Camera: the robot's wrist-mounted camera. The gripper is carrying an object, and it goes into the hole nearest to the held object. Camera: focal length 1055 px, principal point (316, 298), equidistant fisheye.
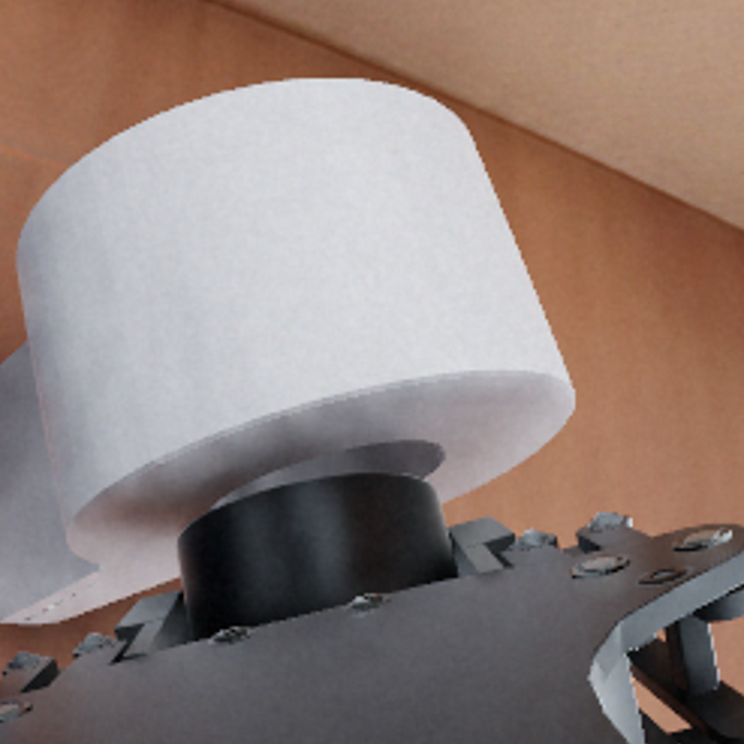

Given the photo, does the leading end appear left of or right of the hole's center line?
left
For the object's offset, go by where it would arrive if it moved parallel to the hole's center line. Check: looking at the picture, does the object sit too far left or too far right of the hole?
Too far left
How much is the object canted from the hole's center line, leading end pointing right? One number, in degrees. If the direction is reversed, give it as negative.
3.6
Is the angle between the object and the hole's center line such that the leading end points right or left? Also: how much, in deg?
right, 3.6°
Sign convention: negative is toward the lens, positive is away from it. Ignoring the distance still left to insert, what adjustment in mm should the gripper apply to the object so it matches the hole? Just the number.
13.9
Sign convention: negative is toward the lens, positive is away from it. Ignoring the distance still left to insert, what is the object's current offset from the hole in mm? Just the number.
-13.9
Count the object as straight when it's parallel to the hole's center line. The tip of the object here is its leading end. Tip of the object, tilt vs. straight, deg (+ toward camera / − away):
-3.9°
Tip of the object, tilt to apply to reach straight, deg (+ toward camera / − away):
3.9°
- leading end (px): (307, 522)
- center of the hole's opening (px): (327, 490)
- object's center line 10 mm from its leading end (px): (319, 580)
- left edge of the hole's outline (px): (207, 523)
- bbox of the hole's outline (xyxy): [206, 440, 446, 532]
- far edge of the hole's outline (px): (333, 517)
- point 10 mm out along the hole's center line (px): (343, 543)
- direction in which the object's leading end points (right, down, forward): [-0.20, -0.85, 0.48]
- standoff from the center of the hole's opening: 7.8 mm
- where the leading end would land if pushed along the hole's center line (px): (294, 477)
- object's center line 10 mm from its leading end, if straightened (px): (323, 580)
